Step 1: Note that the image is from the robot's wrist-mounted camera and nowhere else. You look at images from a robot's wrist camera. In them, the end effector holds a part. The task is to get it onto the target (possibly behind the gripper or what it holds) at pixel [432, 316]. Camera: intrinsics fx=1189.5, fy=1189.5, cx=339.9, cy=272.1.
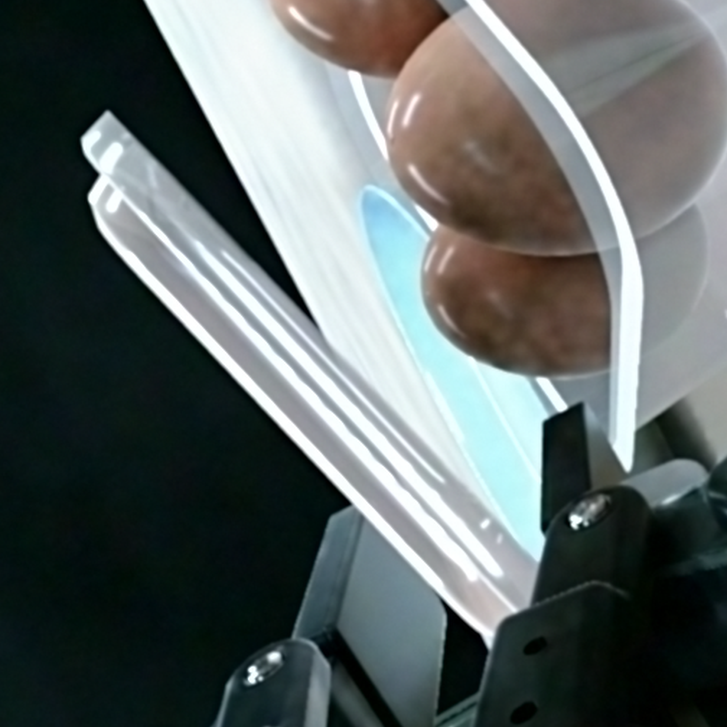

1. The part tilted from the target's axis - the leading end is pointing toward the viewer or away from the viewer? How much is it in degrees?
toward, 4°
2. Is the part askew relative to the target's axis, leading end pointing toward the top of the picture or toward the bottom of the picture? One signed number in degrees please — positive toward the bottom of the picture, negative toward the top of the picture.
-15
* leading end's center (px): (350, 364)
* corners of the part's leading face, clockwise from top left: (77, 79), (182, 185), (518, 539), (636, 668)
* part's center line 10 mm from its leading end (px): (307, 404)
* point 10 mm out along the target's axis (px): (382, 344)
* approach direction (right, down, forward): [0.88, -0.47, 0.10]
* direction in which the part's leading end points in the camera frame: [0.72, -0.69, 0.04]
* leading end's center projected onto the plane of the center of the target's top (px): (433, 318)
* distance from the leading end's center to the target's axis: 0.3 mm
